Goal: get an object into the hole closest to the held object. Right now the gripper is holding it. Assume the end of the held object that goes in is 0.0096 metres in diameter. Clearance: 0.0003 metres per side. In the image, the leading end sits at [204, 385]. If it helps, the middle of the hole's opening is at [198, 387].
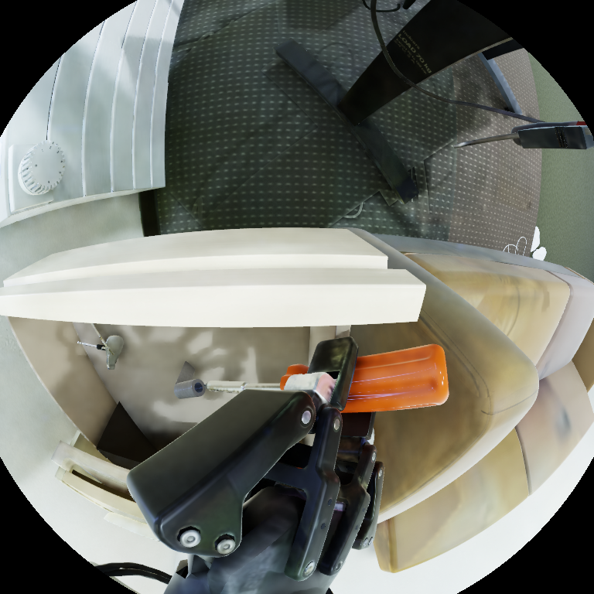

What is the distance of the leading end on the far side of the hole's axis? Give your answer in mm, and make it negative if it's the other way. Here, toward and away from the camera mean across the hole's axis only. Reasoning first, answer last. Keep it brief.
Leading end at [204, 385], hole at [198, 387]
Gap along the axis ≈ 13.9 mm
Pushed straight in, it lands at [195, 387]
Its miss has a component of 3.2 px toward the camera
Scale that way ≈ 0.8 px/mm
Offset = 3.2 / 0.8 = 4.0 mm
Answer: -4.0

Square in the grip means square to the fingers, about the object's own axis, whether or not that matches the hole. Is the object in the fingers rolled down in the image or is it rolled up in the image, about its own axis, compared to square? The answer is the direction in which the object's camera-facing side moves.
up

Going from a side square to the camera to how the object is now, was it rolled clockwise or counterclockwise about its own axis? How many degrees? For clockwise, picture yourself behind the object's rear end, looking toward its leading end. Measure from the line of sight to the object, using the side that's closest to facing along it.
Unclear from this view: probably between 15° counterclockwise and 47° counterclockwise. I'd look again from closer, or from another side.

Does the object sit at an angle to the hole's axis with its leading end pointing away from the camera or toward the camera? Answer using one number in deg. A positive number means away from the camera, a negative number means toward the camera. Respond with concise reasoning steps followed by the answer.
If it were straight, the object would be seen about 40° from end-on
It's seen about 31° from end-on
Its rear end leans 40 - 31 = 9° toward the camera, so its leading end points away from the camera
Answer: +9

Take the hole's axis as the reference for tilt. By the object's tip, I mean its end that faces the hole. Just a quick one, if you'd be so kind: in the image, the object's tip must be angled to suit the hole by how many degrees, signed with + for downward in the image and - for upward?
+8°
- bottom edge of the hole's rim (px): [199, 392]
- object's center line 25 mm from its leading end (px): [219, 386]
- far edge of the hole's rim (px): [202, 386]
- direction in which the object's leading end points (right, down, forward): [-0.80, 0.24, 0.55]
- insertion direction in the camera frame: [-0.86, 0.36, 0.37]
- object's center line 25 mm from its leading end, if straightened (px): [222, 381]
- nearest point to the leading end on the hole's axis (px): [207, 385]
